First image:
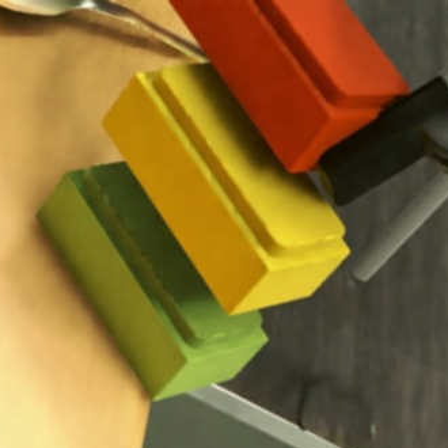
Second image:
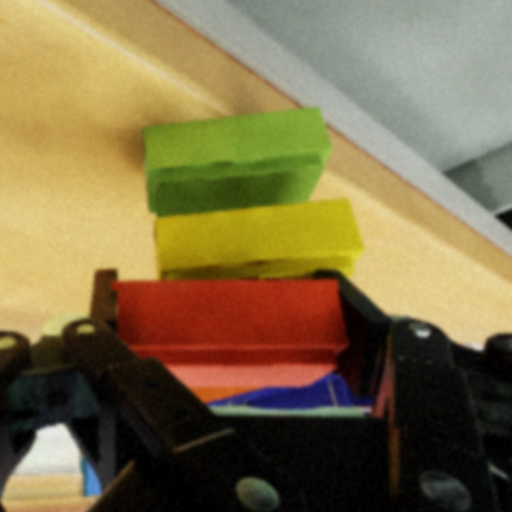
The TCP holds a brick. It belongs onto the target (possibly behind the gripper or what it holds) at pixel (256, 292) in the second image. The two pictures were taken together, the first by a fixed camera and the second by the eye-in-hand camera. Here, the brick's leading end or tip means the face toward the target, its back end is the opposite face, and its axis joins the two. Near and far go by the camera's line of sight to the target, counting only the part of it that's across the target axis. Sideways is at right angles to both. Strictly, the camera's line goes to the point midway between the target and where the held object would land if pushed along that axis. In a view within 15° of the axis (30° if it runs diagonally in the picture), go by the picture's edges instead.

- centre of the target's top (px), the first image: [253, 149]
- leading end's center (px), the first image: [267, 80]
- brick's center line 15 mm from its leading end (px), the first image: [298, 36]
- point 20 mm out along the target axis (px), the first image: [297, 95]
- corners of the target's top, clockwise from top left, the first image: [155, 65], [227, 58], [351, 233], [281, 248]
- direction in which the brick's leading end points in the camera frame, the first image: [-0.45, 0.61, 0.66]
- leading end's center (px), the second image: [213, 299]
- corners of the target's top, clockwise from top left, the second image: [169, 286], [359, 268], [333, 298], [167, 313]
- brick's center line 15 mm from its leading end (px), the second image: [218, 347]
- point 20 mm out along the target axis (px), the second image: [268, 351]
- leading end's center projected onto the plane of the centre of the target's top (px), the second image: [210, 282]
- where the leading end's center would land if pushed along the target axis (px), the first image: [255, 96]

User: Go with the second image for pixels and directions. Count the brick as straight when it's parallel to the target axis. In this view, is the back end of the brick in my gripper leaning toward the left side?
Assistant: Yes

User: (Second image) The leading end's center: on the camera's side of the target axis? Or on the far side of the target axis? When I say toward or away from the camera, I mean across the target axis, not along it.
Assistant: camera's side

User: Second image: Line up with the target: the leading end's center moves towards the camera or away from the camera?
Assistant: away

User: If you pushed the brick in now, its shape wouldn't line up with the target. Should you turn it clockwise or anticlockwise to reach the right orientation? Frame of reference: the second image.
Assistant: Turn it anticlockwise.

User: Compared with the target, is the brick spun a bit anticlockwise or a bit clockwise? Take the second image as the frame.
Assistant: clockwise

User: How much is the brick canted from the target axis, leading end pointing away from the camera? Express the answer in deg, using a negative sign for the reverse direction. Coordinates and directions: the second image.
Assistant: 1

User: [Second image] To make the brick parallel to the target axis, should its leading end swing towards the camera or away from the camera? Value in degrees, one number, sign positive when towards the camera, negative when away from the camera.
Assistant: 1
